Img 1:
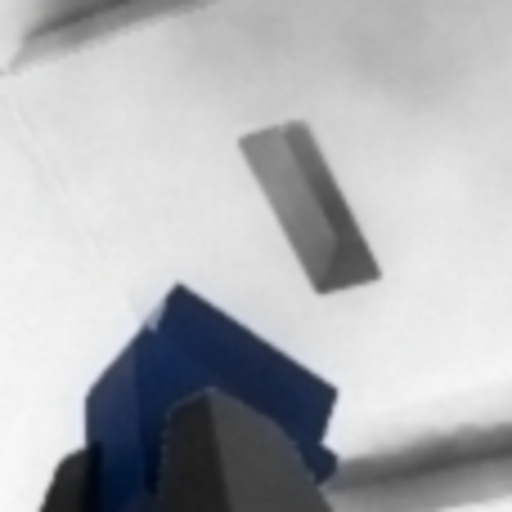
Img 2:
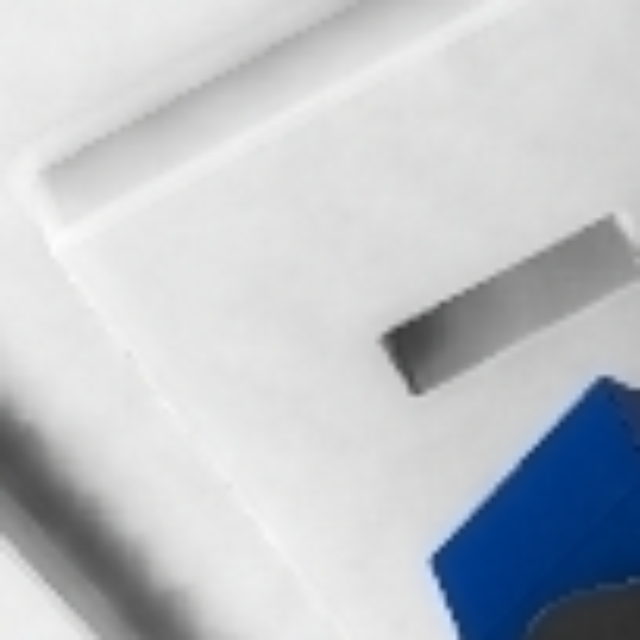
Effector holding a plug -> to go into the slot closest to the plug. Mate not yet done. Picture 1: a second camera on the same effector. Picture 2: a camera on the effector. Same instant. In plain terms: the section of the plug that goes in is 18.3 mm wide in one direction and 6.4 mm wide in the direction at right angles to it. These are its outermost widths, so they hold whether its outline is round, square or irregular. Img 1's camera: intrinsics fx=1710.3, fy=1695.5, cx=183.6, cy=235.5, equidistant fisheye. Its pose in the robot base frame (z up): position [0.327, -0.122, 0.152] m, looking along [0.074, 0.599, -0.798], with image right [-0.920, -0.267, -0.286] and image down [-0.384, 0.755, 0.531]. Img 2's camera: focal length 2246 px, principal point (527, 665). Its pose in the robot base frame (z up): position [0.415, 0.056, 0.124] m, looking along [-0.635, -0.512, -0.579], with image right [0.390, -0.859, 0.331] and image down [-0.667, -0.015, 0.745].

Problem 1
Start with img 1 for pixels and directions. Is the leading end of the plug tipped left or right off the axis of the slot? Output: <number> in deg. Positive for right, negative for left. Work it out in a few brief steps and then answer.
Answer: Leading end at (240, 356)
10 mm back along its center line: (213, 424)
If it were straight, that would be at (211, 422)
The difference has a component of 2.8 px right
At about 11.35 px/mm, that's 2.8 / 11.35 = 0.2 mm
Its back end leans asin(0.2 / 10) = 1° that way, so its leading end points left
=> -1
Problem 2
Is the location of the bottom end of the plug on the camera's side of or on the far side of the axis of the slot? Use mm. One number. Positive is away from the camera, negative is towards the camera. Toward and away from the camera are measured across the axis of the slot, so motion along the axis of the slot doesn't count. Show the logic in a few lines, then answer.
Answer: Img 1: leading end at (240, 356), slot at (310, 209)
Img 2: leading end at (547, 482), slot at (517, 306)
Let g be the gap along the axis, d the offset away from img 1's camera, and s the offset to the right in img 1
s ≈ -0.3 mm
In img 1 it looks 15.1 mm out along the axis: 0.57 g + 0.82 d = 15.1
In img 2 it looks 11.1 mm out along the axis: 0.72 g - 0.49 d + 0.49 s = 11.1
Solving: g = 19.1 mm, d = 5.1 mm
=> 5.1
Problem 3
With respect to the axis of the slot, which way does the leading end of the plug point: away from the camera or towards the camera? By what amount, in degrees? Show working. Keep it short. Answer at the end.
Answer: If it were straight, the plug would be seen about 40° from end-on
It's seen about 40° from end-on
Its back end leans 40 - 40 = 0°
=> 0°
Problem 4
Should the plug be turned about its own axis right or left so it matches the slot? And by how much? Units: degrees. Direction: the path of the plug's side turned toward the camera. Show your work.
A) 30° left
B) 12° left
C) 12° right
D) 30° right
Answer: Across its leading end, its midline runs from (159, 302) to (320, 410)
Matched to the slot, that would run from (196, 279) to (282, 430)
So it's rolled about 30° left
=> D
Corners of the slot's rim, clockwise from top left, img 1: (234, 138), (302, 117), (383, 278), (316, 295)
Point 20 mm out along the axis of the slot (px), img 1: (259, 323)
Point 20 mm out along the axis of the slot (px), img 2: (616, 501)
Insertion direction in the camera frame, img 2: [-0.33, -0.75, 0.58]
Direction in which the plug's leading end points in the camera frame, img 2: [-0.32, -0.76, 0.56]
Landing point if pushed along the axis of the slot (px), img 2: (456, 294)
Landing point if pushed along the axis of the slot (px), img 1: (289, 246)
